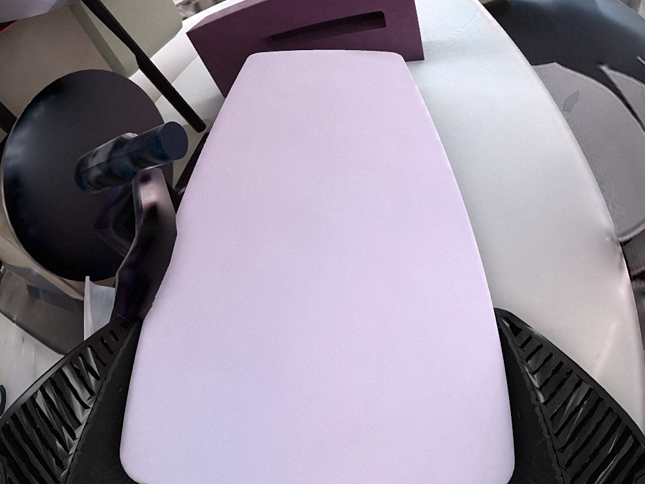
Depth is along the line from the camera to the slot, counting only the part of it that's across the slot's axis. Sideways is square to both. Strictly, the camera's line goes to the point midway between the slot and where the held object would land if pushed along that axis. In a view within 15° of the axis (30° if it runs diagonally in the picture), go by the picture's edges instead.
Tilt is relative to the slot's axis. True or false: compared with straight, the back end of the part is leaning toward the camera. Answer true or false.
true
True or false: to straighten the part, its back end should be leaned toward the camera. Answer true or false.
false
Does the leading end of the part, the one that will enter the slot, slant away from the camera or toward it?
away
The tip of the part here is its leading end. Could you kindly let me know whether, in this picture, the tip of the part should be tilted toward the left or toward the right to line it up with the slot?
The tip should be tilted toward the right.
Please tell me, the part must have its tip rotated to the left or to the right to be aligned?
To the right.
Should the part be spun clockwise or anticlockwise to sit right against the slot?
anticlockwise
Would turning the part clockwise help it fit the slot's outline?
No.
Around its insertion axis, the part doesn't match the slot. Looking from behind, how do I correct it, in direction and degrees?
Counter-clockwise by 16°
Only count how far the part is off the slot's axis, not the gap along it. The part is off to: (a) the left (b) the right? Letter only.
b
